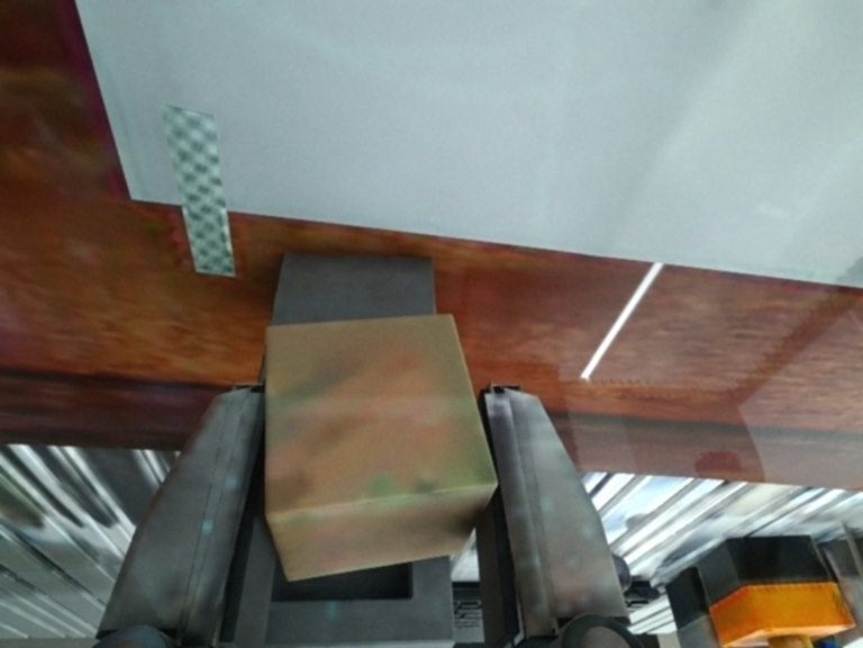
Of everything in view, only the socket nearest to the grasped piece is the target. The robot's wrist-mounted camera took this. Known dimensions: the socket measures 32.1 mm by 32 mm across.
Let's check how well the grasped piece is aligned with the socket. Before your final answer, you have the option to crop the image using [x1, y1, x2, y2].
[140, 288, 500, 648]
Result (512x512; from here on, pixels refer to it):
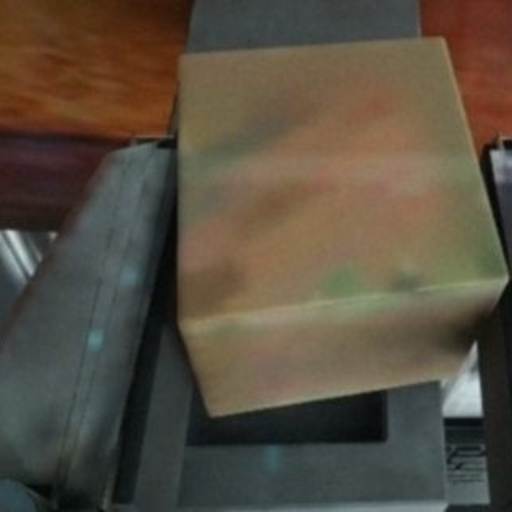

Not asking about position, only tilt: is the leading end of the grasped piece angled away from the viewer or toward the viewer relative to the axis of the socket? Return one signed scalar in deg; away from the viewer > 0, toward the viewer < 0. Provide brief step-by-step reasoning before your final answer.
Leading end at (323, 277)
20 mm back along its center line: (328, 204)
If it were straight, that would be at (323, 202)
The difference has a component of 2.0 px toward the viewer
At about 8.14 px/mm, that's 2.0 / 8.14 = 0.2 mm
Its tail end leans asin(0.2 / 20) = 1° that way, so its leading end points away from the viewer
Answer: 1

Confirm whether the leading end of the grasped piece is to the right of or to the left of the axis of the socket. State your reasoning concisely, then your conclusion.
Leading end at (323, 277), socket at (285, 333)
Gap along the axis ≈ 27.0 mm
Pushed straight in, it lands at (323, 348)
Its miss has a component of 37.1 px to the right
Scale that way ≈ 6.43 px/mm
Offset = 37.1 / 6.43 = 5.8 mm
Answer: right

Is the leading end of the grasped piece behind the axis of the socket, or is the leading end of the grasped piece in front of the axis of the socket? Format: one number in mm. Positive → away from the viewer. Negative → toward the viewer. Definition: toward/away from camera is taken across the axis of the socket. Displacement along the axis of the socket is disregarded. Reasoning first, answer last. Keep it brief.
Leading end at (323, 277), socket at (285, 333)
Gap along the axis ≈ 27.0 mm
Pushed straight in, it lands at (323, 348)
Its miss has a component of 19.4 px toward the viewer
Scale that way ≈ 6.38 px/mm
Offset = 19.4 / 6.38 = 3.0 mm
Answer: -3.0

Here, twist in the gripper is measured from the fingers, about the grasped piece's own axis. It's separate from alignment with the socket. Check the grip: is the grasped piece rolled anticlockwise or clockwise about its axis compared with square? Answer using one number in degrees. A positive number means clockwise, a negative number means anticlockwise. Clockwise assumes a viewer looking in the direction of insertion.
-9

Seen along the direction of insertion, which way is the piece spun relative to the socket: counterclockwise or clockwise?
It's spun counterclockwise.

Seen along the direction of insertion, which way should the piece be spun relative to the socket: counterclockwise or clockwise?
It should be spun clockwise.
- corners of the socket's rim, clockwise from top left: (197, 239), (385, 240), (388, 442), (165, 446)
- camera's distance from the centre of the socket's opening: 13.0 cm
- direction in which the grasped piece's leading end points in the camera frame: [-0.12, 0.63, 0.77]
